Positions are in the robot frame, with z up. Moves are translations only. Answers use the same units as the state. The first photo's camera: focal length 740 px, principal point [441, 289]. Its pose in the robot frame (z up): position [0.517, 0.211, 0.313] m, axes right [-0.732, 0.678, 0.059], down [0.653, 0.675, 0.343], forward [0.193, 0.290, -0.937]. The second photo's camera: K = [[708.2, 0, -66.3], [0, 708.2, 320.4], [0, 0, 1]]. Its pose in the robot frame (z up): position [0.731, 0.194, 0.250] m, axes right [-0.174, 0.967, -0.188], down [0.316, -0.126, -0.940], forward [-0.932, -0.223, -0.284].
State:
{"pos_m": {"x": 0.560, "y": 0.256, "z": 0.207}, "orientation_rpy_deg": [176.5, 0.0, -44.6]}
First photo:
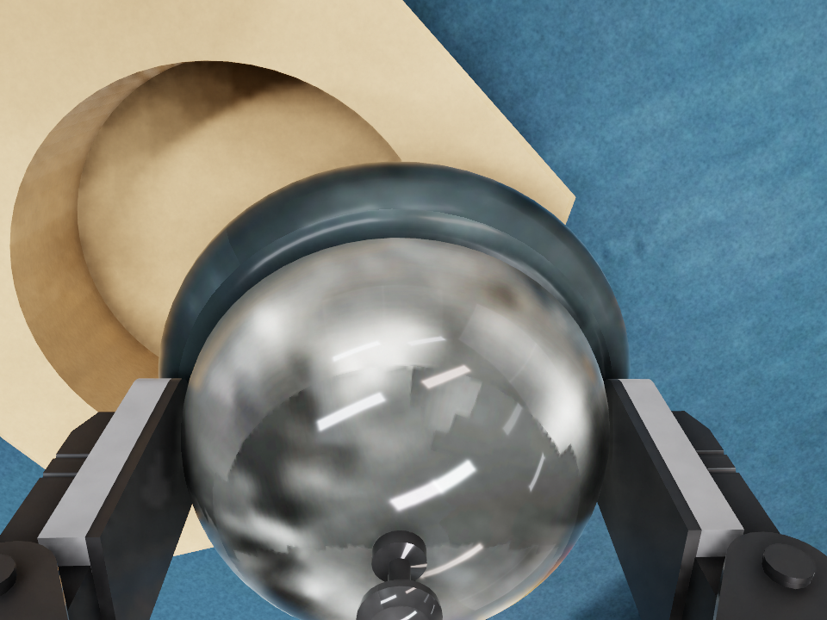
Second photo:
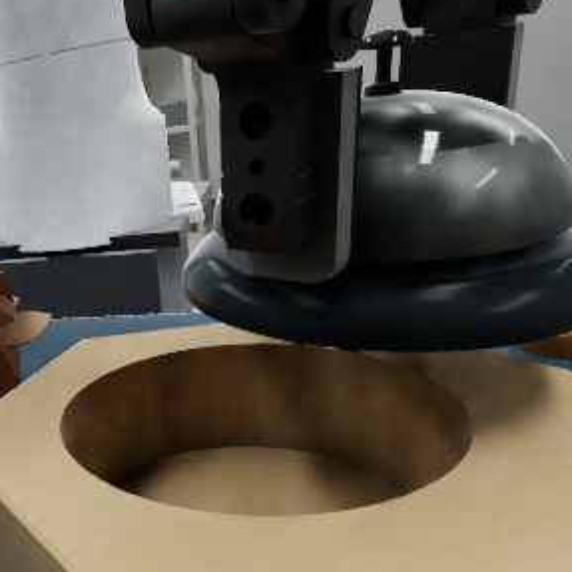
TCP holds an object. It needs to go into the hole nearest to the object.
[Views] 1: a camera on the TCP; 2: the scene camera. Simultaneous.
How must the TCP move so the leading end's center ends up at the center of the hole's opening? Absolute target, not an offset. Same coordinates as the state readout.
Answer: {"x": 0.576, "y": 0.224, "z": 0.185}
